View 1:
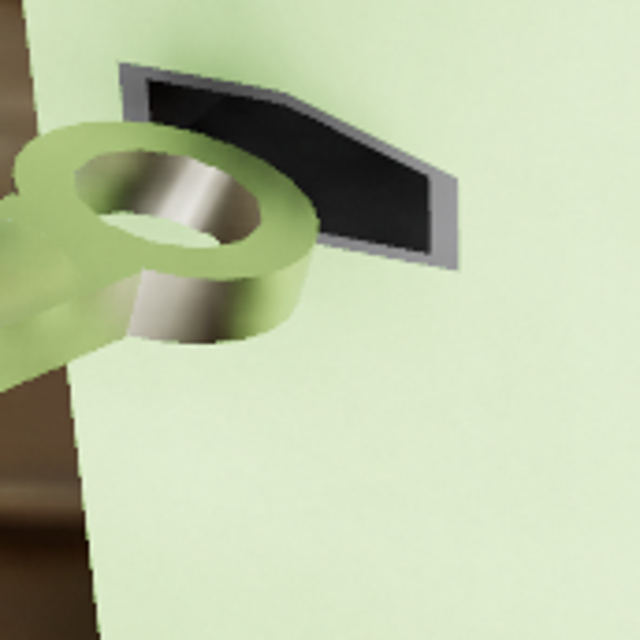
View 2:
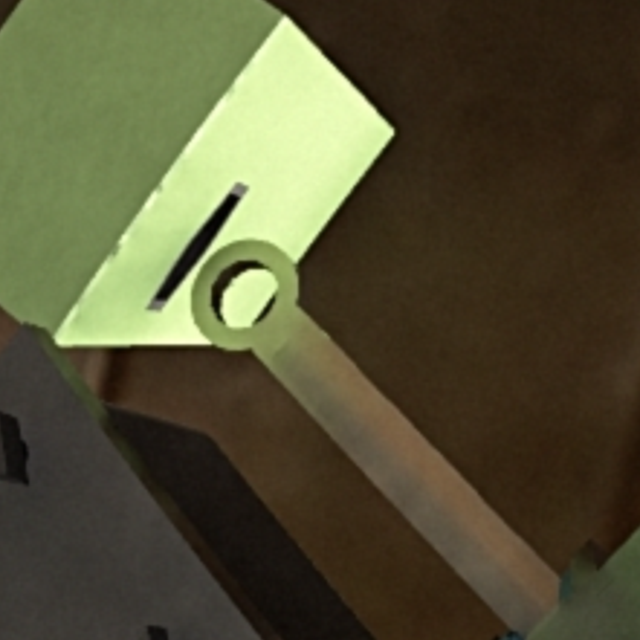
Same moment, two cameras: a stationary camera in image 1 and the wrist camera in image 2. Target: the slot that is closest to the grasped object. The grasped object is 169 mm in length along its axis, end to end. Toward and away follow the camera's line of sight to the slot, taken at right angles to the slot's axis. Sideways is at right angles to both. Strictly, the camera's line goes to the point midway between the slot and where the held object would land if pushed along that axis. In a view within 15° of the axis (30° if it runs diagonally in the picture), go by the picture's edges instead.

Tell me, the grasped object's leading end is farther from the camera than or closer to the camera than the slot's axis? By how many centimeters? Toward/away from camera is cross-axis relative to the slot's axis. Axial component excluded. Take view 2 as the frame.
0.04 cm closer
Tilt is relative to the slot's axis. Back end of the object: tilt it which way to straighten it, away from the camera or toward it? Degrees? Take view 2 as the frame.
Away from the camera, 15°
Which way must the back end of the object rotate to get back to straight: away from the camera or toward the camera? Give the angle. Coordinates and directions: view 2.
Away from the camera, 15°
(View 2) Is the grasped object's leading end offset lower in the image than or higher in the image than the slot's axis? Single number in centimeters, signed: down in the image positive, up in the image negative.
0.00
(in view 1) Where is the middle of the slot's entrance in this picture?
(288, 166)
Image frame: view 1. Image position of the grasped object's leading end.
(256, 192)
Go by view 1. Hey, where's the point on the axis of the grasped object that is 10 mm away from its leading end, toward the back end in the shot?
(141, 237)
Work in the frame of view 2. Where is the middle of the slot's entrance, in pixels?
(197, 247)
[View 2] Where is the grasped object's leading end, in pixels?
(214, 261)
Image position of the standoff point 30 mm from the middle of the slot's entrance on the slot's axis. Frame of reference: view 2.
(354, 370)
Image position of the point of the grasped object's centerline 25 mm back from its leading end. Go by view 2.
(319, 375)
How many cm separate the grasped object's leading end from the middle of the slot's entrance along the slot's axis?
0.35 cm
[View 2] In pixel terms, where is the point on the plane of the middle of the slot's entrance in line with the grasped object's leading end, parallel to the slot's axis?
(197, 247)
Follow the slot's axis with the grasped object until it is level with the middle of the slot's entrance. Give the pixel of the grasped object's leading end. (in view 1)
(289, 162)
